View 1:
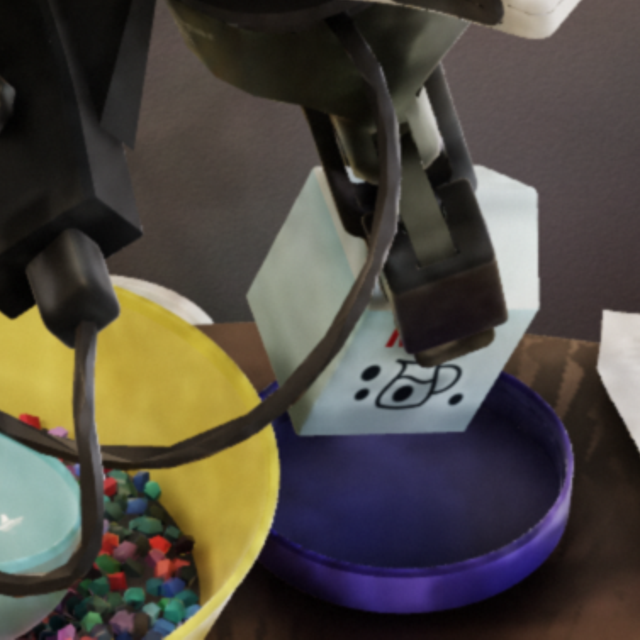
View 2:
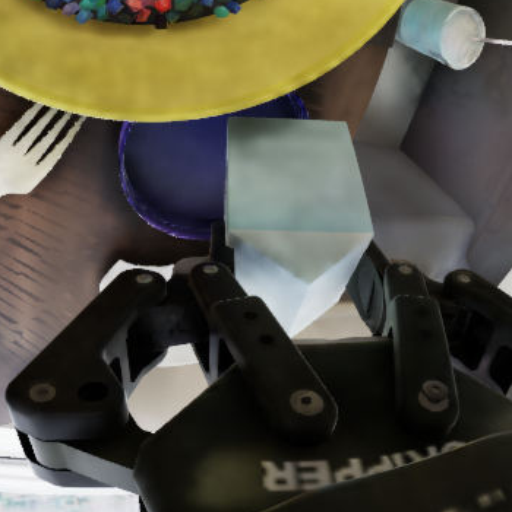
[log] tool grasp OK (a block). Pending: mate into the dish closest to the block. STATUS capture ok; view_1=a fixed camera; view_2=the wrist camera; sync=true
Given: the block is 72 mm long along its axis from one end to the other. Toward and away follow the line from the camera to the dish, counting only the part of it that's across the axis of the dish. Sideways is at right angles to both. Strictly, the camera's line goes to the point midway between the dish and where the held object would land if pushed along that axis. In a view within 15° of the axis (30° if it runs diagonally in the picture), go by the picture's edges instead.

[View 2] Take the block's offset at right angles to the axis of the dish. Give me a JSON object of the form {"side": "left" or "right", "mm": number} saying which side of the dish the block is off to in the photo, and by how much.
{"side": "right", "mm": 23.1}

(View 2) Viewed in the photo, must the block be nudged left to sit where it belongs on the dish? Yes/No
Yes

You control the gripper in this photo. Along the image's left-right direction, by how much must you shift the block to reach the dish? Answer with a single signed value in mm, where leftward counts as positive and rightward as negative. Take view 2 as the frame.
+23.1 mm

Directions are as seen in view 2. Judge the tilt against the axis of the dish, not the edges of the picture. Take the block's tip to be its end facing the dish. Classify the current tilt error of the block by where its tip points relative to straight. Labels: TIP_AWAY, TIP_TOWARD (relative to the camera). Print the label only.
TIP_TOWARD

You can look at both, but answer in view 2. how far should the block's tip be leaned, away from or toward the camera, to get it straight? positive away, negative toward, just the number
+7°

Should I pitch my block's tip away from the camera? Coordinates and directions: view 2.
Yes.

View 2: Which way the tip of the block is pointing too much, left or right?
It points too much to the right.
